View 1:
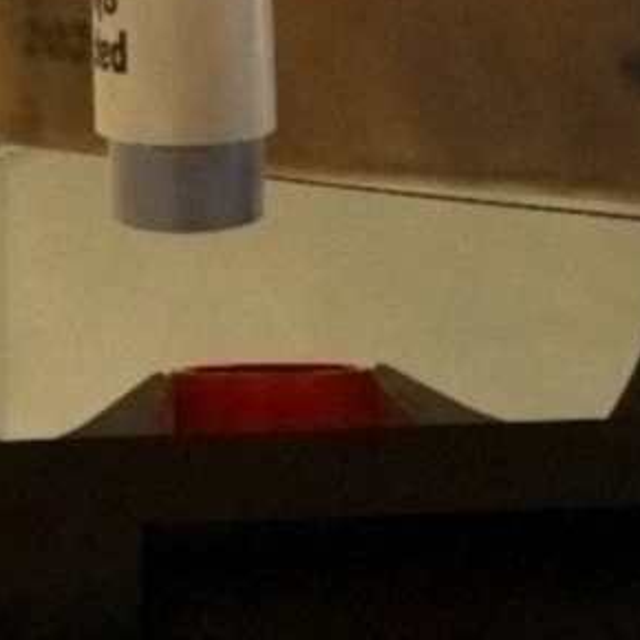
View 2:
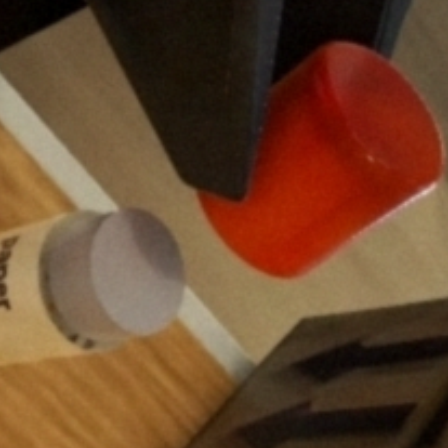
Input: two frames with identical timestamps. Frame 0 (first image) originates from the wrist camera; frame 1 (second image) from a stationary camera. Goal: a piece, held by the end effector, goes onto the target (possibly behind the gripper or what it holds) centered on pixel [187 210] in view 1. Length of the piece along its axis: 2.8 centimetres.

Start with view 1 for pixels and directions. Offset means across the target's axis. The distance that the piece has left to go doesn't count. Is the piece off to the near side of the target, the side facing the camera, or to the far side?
near

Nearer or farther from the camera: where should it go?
farther

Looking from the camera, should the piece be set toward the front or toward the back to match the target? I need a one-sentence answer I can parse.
It should be set toward the back.

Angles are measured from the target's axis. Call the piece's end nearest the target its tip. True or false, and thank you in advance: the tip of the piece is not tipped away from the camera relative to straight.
False

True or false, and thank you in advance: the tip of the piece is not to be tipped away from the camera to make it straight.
True

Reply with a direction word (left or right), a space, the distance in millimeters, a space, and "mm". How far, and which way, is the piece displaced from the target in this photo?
right 11 mm
